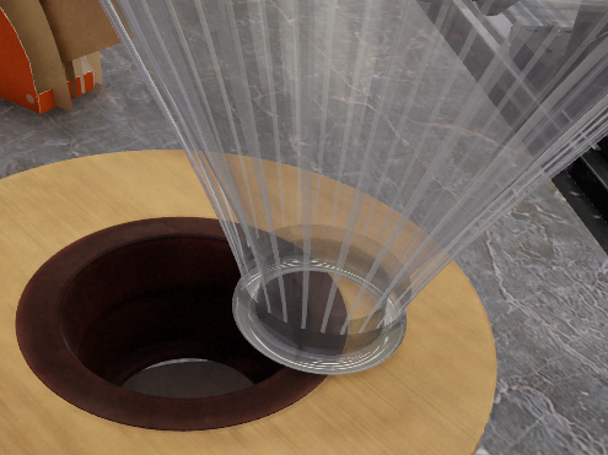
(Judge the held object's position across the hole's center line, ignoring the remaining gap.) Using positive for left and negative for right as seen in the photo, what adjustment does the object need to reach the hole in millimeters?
+25.2 mm

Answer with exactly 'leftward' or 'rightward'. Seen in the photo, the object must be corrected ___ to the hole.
leftward

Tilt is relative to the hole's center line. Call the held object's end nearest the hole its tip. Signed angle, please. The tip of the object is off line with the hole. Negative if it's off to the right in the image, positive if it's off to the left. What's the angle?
2°

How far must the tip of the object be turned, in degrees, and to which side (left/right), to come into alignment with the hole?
2 degrees, right

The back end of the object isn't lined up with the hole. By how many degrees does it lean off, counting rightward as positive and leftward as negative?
+2°
